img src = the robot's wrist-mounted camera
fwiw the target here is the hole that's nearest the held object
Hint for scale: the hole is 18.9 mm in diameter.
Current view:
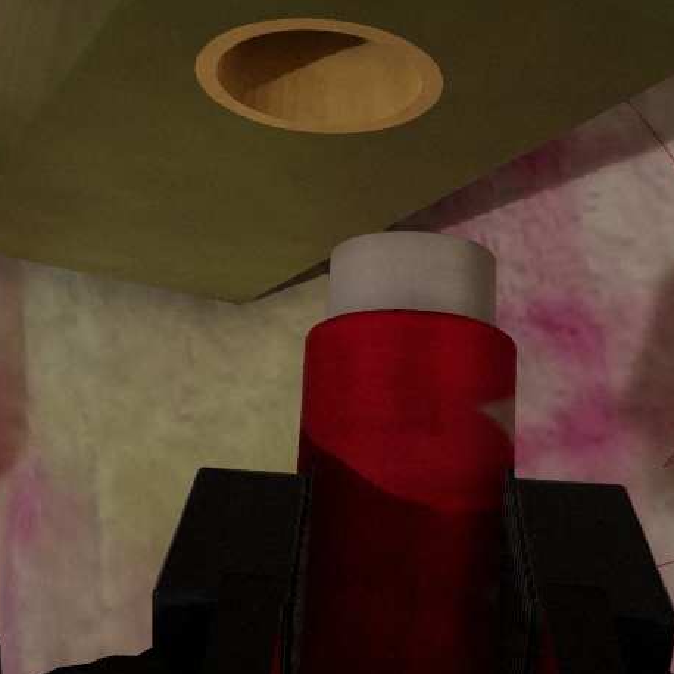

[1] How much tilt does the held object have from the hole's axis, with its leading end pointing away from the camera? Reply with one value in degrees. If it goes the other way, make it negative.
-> 0
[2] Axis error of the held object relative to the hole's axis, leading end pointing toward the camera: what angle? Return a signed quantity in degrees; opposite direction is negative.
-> 0
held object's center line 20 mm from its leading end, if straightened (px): (402, 487)
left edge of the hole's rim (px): (216, 75)
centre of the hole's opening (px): (318, 81)
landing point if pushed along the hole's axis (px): (421, 92)
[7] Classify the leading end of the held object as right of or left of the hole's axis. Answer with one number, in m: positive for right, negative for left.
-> 0.0095
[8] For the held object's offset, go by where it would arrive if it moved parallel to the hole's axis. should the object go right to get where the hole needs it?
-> no
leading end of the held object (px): (413, 258)
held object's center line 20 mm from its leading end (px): (404, 486)
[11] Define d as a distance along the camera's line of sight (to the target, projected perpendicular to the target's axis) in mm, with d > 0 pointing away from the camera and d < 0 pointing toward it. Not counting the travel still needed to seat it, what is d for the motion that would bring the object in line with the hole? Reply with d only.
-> -1.2
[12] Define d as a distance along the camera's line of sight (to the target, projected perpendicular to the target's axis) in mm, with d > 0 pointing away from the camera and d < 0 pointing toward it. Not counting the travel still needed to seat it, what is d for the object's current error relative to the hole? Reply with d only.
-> 1.2
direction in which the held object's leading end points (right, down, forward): [0.06, -0.94, 0.32]
